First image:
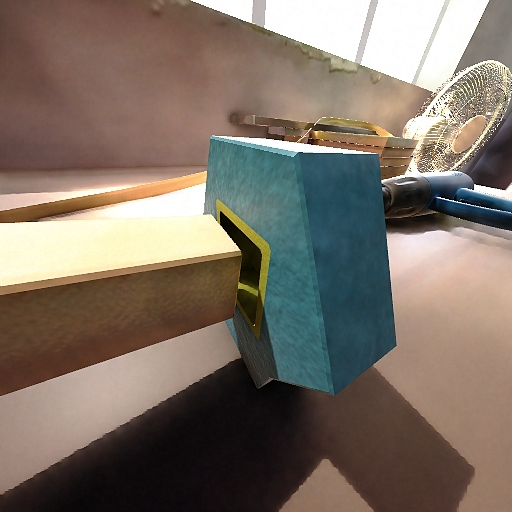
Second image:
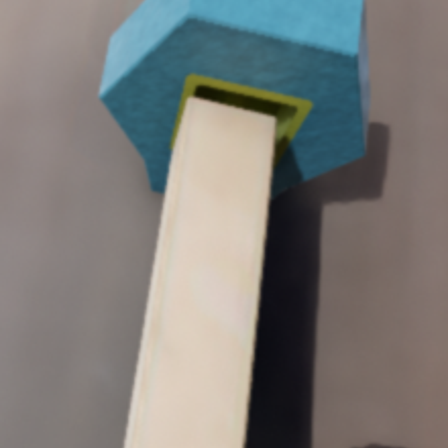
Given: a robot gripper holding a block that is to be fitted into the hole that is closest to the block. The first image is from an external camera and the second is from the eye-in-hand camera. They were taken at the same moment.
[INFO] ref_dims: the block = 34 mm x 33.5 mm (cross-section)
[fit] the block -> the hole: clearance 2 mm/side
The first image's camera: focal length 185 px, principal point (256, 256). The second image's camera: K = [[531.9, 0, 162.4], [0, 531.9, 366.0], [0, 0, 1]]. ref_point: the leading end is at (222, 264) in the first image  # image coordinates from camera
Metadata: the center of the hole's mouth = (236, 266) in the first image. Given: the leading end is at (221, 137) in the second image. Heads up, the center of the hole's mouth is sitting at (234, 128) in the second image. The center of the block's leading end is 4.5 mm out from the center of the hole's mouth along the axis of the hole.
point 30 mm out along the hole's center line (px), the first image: (160, 287)
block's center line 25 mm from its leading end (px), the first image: (159, 276)
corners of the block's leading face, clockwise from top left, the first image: (211, 213), (244, 251), (234, 319), (210, 272)
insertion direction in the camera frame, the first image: [0.87, -0.23, 0.43]
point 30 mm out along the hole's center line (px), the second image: (224, 198)
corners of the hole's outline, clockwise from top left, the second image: (196, 83), (299, 107), (266, 164), (180, 146)
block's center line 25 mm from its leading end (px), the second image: (214, 192)
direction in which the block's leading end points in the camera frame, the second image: [0.14, -0.95, 0.28]
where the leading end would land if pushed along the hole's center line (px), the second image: (223, 126)
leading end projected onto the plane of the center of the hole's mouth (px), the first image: (232, 262)
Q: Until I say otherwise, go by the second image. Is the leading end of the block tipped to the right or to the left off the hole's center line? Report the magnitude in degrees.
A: 1° left
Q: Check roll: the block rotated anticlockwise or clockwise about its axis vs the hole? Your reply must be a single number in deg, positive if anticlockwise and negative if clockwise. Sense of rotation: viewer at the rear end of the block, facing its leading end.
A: -1
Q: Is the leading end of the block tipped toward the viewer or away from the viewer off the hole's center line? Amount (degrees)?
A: 5° away
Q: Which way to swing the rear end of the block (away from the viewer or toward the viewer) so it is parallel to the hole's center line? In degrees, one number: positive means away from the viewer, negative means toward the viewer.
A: 5
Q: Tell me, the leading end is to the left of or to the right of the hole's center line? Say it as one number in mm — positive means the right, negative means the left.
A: -4.6
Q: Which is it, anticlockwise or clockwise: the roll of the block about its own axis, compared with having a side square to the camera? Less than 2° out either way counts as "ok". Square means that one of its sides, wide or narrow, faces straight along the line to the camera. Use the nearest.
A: clockwise
